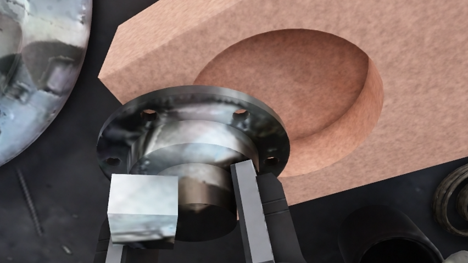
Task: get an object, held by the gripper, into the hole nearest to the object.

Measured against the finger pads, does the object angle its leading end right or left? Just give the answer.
right
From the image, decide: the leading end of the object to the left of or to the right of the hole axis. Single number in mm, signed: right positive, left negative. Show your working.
Leading end at (192, 152), hole at (279, 115)
Gap along the axis ≈ 18.7 mm
Pushed straight in, it lands at (195, 119)
Its miss has a component of 84.9 px left
Scale that way ≈ 2.53 px/mm
Offset = 84.9 / 2.53 = 33.6 mm
Answer: -33.6
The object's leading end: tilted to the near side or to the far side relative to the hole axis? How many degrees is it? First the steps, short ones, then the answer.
Leading end at (192, 152)
30 mm back along its center line: (194, 225)
If it were straight, that would be at (186, 219)
The difference has a component of 7.3 px to the far side
At about 1.79 px/mm, that's 7.3 / 1.79 = 4.1 mm
Its back end leans asin(4.1 / 30) = 8° that way, so its leading end points to the near side
Answer: 8° to the near side
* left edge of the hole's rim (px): (186, 119)
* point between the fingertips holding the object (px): (191, 207)
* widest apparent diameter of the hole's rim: 199 px
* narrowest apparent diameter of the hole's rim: 146 px
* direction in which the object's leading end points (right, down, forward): [0.00, -0.80, 0.60]
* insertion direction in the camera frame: [0.10, -0.71, 0.69]
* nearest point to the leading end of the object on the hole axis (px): (284, 149)
